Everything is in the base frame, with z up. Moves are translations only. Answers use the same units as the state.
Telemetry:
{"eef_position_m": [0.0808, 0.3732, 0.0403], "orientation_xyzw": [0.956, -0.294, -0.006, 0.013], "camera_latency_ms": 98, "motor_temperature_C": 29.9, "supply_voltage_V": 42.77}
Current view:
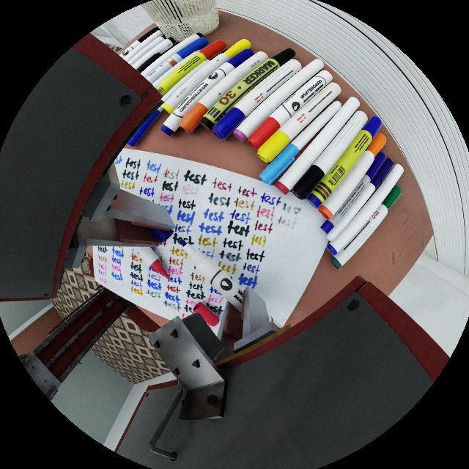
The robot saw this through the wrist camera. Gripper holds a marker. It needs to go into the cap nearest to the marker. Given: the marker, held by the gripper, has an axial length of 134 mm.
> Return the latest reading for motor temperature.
29.9 C
